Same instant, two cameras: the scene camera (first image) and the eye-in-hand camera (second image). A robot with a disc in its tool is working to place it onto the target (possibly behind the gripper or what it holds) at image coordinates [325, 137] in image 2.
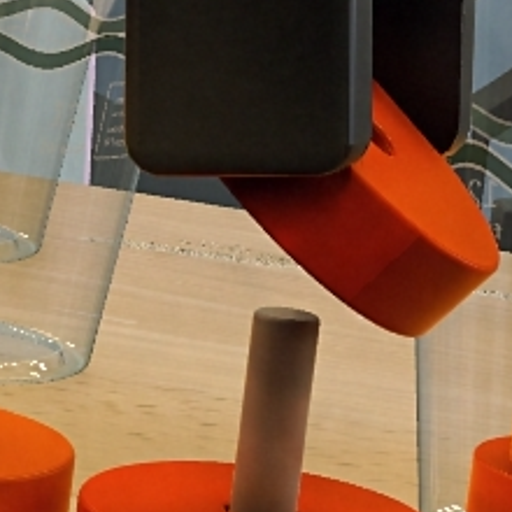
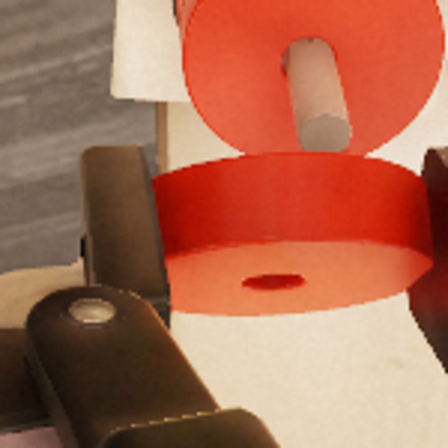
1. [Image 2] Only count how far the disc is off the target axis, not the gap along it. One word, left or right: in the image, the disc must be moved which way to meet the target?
right
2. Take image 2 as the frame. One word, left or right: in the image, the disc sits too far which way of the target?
left
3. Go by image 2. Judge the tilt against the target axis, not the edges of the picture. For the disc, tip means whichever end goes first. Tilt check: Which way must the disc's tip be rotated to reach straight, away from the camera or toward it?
The tip must be rotated 39° away from the camera.
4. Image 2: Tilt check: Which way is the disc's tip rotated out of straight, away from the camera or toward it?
The tip is rotated 39° toward the camera.
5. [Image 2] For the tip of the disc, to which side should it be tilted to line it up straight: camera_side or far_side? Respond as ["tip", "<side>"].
["tip", "far_side"]
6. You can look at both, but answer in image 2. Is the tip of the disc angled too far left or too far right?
Too far right
